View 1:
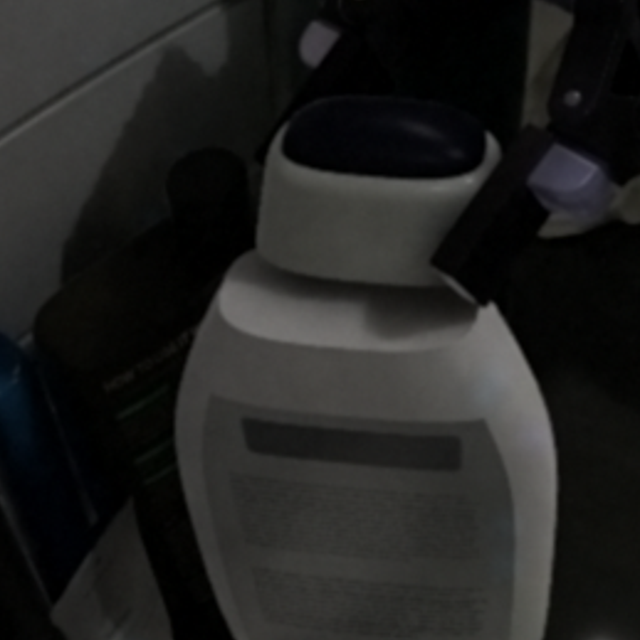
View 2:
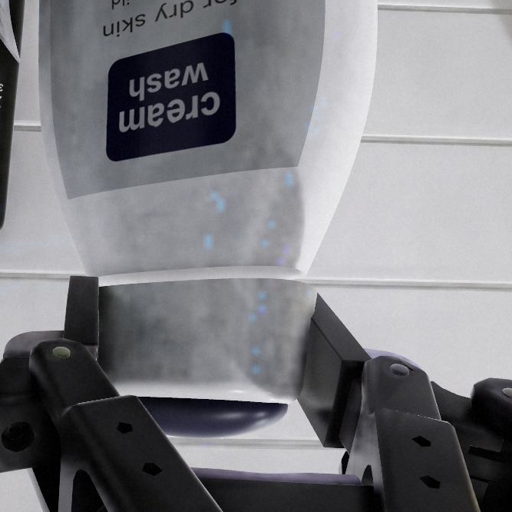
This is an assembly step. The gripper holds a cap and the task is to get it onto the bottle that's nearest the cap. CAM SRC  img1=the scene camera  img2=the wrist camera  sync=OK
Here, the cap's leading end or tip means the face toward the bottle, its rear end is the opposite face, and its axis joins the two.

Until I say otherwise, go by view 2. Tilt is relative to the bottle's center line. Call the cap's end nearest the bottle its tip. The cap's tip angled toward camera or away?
away
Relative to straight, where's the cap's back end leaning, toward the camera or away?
It's leaning toward the camera.
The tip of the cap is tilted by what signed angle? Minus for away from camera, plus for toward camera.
-3°
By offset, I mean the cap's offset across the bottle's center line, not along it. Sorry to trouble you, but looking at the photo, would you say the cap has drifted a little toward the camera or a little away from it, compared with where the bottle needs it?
toward
